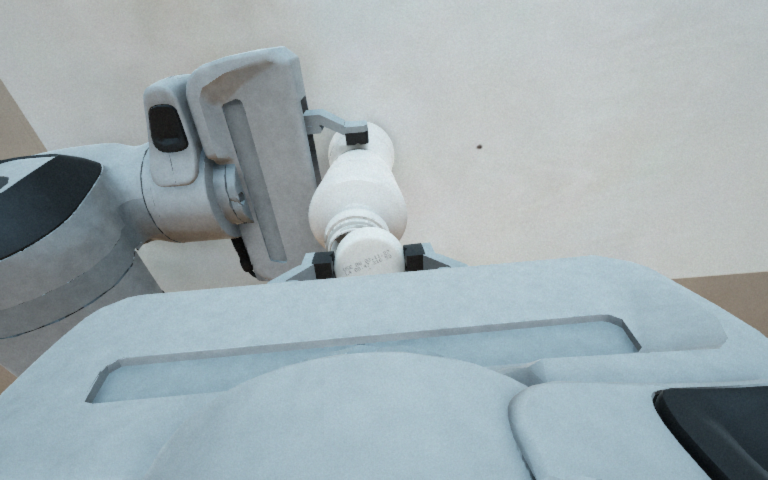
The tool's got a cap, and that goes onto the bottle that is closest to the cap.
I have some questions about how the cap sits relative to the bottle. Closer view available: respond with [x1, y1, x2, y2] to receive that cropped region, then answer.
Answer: [270, 170, 430, 330]
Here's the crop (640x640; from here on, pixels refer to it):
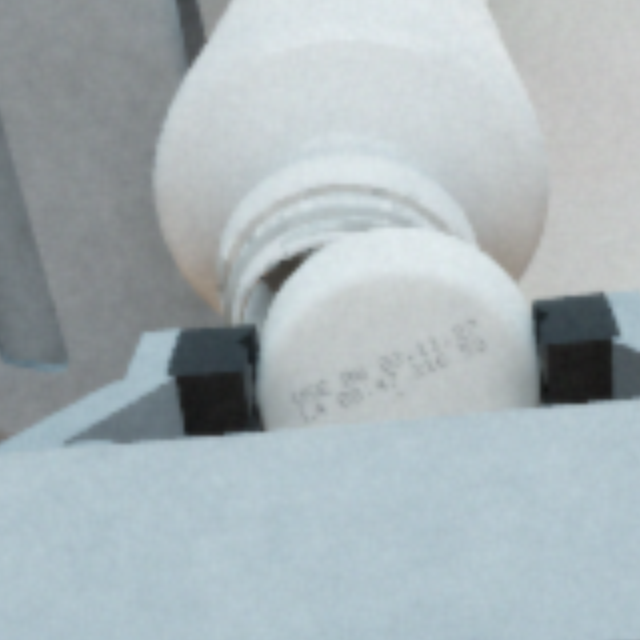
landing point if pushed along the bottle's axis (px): (399, 331)
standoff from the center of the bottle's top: 6 mm
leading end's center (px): (399, 355)
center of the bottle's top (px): (346, 335)
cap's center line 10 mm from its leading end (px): (400, 387)
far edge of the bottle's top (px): (346, 424)
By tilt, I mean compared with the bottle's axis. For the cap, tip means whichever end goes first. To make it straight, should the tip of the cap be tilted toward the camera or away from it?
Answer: The tip should be tilted 11° toward the camera.
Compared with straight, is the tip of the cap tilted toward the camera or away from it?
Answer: The tip is tilted 11° away from the camera.
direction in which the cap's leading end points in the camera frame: [-0.05, -0.37, 0.93]
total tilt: 11°
